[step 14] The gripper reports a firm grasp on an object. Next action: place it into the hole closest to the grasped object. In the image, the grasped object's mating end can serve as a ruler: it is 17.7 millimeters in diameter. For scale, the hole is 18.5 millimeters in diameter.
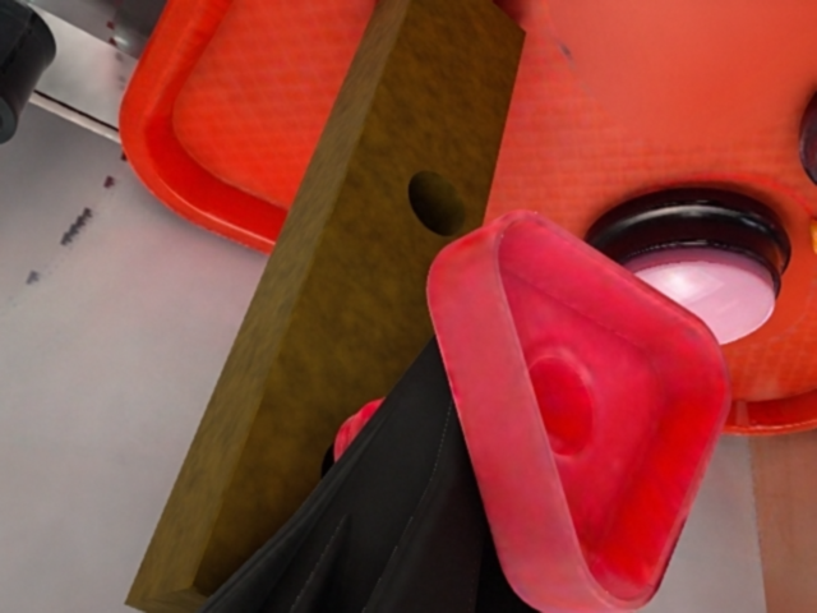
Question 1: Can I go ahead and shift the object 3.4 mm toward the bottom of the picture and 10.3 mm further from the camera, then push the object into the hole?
Not yet. Tilt the object's tail end 3.7 degrees toward the top of the picture, pivoting on its leading end. Then make that move, and slide it straight in.

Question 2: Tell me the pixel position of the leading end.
[367, 457]

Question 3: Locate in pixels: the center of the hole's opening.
[360, 479]

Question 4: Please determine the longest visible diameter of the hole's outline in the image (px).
94 px

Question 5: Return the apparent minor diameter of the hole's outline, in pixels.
75 px

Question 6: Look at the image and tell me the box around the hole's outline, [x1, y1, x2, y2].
[321, 434, 398, 526]

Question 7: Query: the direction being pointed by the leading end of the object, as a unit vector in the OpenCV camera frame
[-0.61, 0.29, 0.73]

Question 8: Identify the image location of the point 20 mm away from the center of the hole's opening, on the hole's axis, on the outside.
[422, 457]

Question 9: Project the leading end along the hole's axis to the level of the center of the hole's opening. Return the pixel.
[314, 478]
